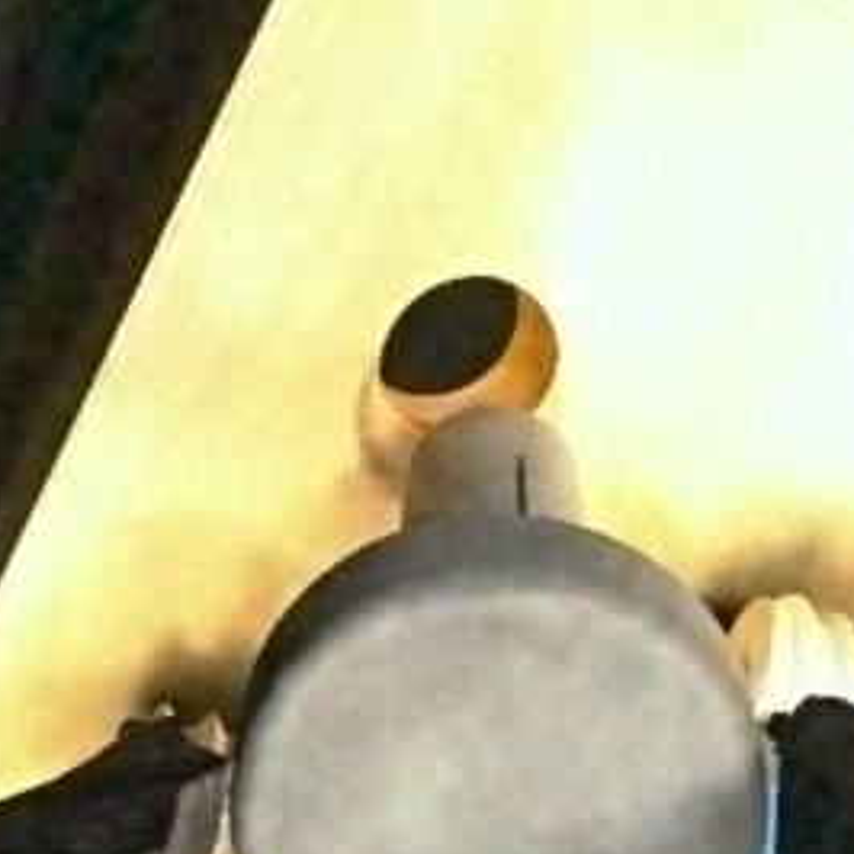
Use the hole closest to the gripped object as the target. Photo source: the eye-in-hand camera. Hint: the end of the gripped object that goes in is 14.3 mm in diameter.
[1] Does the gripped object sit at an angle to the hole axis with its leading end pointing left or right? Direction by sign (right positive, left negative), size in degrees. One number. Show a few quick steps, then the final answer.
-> Leading end at (492, 485)
50 mm back along its center line: (497, 789)
If it were straight, that would be at (710, 814)
The difference has a component of 206.8 px left
At about 15.6 px/mm, that's 206.8 / 15.6 = 13.3 mm
Its rear end leans asin(13.3 / 50) = 15° that way, so its leading end points right
Final answer: 15
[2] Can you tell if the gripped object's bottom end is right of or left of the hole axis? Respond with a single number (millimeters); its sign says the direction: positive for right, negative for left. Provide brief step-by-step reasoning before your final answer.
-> Leading end at (492, 485), hole at (469, 363)
Gap along the axis ≈ 9.7 mm
Pushed straight in, it lands at (461, 437)
Its miss has a component of 7.7 px left
Scale that way ≈ 11.6 px/mm
Offset = 7.7 / 11.6 = 0.7 mm
Final answer: -0.7
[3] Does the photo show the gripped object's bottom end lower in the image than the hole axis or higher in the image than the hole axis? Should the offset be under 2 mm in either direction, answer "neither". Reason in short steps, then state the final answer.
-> Leading end at (492, 485), hole at (469, 363)
Gap along the axis ≈ 9.7 mm
Pushed straight in, it lands at (461, 437)
Its miss has a component of 73.4 px down in the image
Scale that way ≈ 11.0 px/mm
Offset = 73.4 / 11.0 = 6.7 mm
Final answer: lower
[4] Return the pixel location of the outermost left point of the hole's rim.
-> (378, 372)
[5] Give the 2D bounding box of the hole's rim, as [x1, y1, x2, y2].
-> [379, 276, 557, 448]
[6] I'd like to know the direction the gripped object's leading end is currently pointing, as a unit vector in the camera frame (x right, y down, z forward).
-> [0.02, -0.33, 0.94]
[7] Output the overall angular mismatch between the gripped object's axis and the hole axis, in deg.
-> 16°
